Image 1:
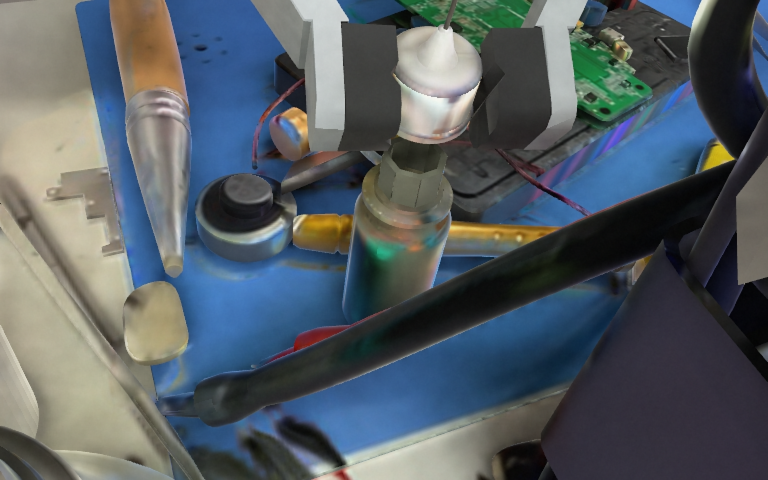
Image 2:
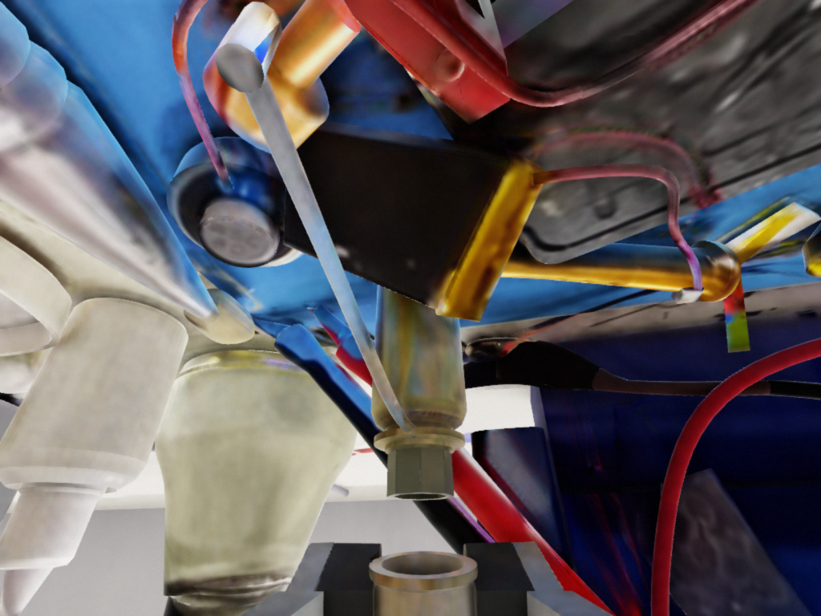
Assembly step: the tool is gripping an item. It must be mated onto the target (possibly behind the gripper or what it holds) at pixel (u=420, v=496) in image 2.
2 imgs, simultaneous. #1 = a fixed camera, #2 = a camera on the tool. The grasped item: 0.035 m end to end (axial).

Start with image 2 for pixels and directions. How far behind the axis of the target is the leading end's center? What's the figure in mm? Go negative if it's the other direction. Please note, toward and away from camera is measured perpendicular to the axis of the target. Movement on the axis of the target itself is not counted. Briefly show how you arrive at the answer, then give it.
Image 2: leading end at [422, 563], target at [420, 496]
Image 1: leading end at [422, 104], target at [415, 155]
Let g be the gap along the axis, d the offset away from image 2's camera, and s the offset to the right in image 2
s ≈ 0.3 mm
In image 2 it looks 10.9 mm out along the axis: 0.99 g + 0.1 d = 10.9
In image 1 it looks 10.1 mm out along the axis: 0.75 g - 0.62 d + 0.21 s = 10.1
Solving: g = 11.3 mm, d = -2.6 mm
Final answer: -2.6

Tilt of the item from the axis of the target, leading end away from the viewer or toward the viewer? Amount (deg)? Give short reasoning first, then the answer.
If it were straight, the item would be seen about 92° from end-on
It's seen about 102° from end-on
Its rear end leans 102 - 92 = 10° away from the viewer, so its leading end points toward the viewer
Final answer: 10° toward
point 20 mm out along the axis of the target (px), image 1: [432, 75]
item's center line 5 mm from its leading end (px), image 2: [423, 596]
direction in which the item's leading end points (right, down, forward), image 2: [-0.01, -0.93, 0.38]
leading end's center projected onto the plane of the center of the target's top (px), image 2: [421, 495]
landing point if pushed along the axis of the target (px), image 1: [414, 147]
